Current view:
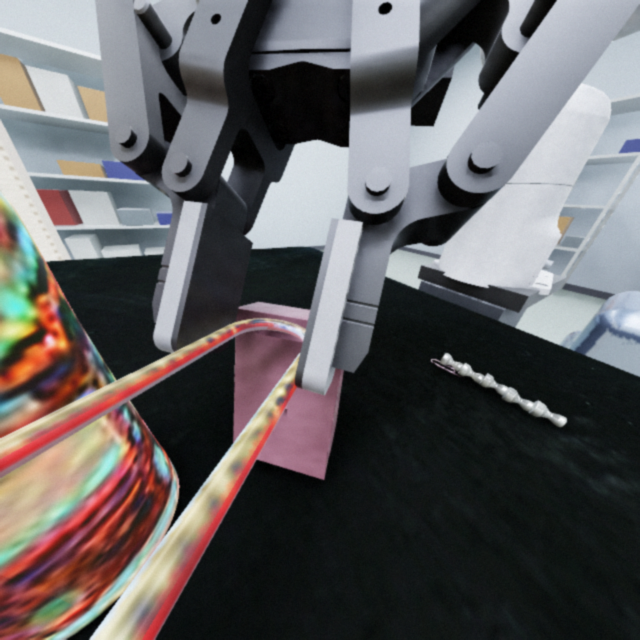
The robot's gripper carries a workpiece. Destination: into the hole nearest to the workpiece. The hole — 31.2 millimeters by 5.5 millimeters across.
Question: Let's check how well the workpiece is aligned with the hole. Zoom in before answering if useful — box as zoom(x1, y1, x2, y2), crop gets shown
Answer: zoom(60, 190, 340, 470)
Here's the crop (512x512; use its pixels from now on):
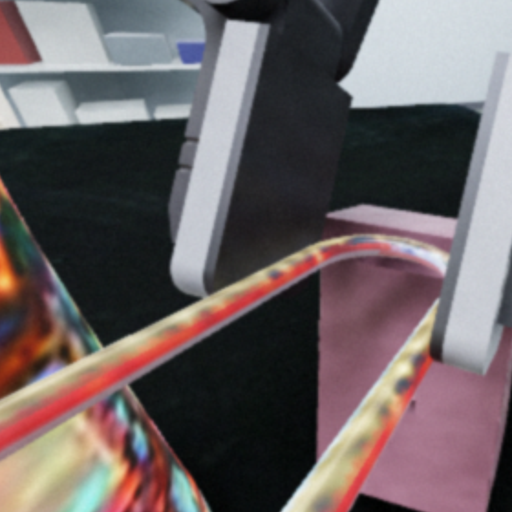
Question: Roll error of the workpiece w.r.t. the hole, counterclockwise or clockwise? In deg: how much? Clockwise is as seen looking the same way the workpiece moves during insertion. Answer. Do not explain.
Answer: clockwise, 4°
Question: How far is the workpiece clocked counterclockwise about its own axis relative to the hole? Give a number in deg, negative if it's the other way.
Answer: -4
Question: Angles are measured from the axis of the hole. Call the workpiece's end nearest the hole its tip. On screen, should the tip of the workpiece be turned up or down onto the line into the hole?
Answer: down
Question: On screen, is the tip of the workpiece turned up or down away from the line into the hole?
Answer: up
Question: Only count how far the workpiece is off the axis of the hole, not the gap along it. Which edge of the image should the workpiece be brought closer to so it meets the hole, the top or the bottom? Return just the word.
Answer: bottom
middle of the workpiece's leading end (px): (414, 246)
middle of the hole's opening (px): (420, 262)
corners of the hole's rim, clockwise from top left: (355, 239), (491, 263), (487, 287), (354, 262)
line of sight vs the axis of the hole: 26°
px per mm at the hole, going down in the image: 4.4
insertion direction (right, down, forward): [0.21, -0.21, 0.95]
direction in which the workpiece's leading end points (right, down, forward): [0.21, -0.30, 0.93]
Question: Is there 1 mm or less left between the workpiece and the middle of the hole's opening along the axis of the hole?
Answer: no
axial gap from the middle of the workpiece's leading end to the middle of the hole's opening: 0.50 cm
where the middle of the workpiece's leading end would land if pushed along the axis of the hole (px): (422, 241)
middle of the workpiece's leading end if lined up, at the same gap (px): (411, 269)
